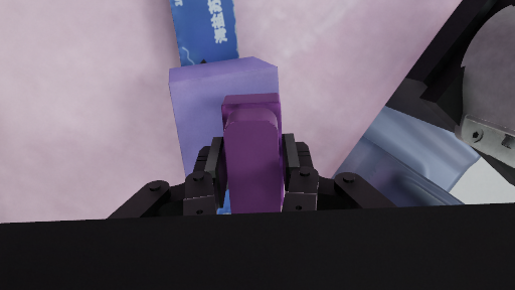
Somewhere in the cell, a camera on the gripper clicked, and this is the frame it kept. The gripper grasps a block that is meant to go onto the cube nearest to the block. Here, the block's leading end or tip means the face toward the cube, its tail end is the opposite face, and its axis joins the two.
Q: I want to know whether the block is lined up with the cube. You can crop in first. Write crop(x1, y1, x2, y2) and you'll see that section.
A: crop(130, 40, 350, 260)
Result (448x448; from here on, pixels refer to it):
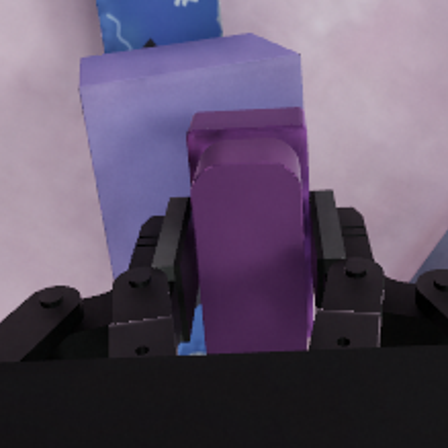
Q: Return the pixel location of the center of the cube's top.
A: (206, 176)
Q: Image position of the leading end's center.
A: (255, 214)
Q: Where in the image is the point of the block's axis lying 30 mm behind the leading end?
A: (252, 261)
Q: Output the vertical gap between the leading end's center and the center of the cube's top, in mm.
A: 30.2 mm
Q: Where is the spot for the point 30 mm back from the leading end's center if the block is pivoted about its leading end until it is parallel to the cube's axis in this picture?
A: (282, 252)
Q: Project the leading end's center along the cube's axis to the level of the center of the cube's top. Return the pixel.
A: (234, 185)
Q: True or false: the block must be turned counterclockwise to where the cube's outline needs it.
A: True
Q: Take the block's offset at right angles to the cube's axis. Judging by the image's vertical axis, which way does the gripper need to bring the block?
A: Up
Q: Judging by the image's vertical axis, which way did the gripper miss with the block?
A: Down
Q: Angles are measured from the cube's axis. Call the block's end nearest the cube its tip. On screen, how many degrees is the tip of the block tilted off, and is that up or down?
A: 4°, up
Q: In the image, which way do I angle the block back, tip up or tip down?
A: Tip down
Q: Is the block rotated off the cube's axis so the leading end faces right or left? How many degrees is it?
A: Right, 15°
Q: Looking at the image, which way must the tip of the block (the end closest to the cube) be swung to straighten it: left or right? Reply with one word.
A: left
